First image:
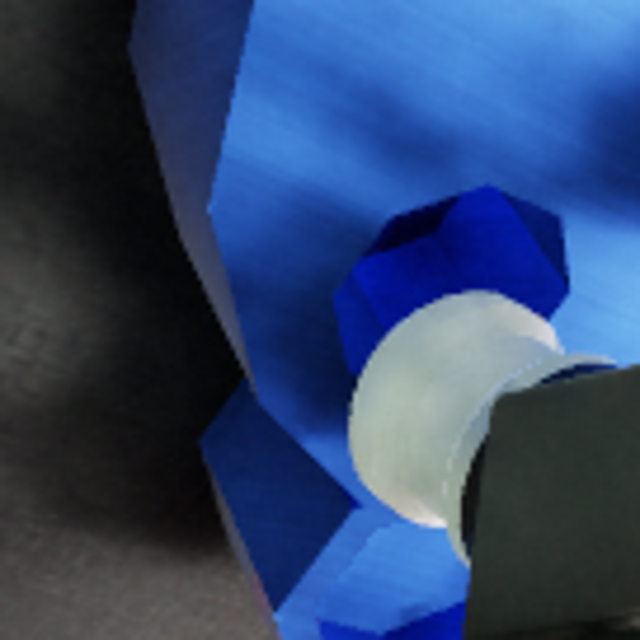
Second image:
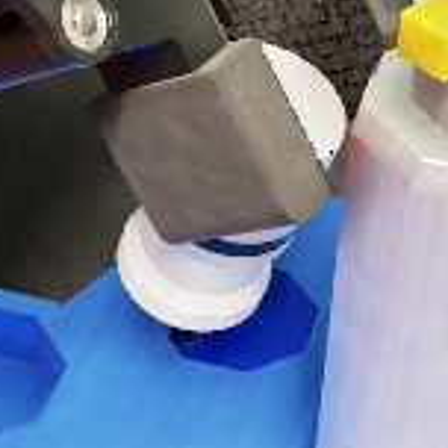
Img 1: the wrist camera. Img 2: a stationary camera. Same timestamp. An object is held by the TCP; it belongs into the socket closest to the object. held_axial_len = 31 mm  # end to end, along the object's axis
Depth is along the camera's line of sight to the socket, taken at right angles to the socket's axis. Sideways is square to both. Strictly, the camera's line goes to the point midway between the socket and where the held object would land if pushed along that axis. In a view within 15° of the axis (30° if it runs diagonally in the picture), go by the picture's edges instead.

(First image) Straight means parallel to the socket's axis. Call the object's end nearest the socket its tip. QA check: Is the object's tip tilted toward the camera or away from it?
The tip is tilted 4° away from the camera.

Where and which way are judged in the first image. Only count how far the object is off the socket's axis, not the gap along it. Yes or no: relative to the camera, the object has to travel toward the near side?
Yes

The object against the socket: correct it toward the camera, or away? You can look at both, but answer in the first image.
toward the camera

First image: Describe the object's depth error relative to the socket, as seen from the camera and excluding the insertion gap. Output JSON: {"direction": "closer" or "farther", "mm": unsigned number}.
{"direction": "farther", "mm": 3.6}

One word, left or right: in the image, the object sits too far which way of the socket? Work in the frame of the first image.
left

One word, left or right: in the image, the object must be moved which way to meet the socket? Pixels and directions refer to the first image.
right

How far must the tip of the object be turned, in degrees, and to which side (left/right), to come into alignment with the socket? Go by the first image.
17 degrees, right

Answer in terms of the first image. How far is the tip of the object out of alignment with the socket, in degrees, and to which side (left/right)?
17 degrees, left

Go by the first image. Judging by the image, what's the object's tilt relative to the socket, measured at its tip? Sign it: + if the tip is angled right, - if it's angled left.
-17°
